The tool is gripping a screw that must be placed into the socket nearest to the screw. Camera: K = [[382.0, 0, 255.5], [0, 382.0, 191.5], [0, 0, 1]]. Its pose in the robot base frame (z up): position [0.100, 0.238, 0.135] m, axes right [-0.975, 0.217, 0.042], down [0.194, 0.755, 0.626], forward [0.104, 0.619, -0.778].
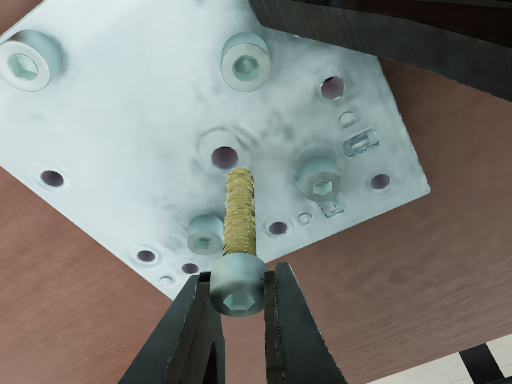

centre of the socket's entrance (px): x=224, y=158
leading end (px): x=240, y=174
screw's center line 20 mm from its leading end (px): x=240, y=221
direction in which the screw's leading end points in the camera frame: [-0.03, -0.63, 0.78]
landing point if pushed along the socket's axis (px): x=240, y=156
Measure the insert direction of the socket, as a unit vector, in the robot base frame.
[0.00, 0.00, -1.00]
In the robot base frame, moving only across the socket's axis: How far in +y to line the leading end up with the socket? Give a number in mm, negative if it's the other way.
-0.7
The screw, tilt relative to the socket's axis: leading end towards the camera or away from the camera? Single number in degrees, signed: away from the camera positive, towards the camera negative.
-0.2
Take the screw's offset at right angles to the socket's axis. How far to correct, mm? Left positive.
4.8 mm
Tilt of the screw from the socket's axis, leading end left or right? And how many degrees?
0.9° right
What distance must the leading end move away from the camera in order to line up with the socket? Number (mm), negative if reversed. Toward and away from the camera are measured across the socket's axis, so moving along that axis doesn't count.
0.5
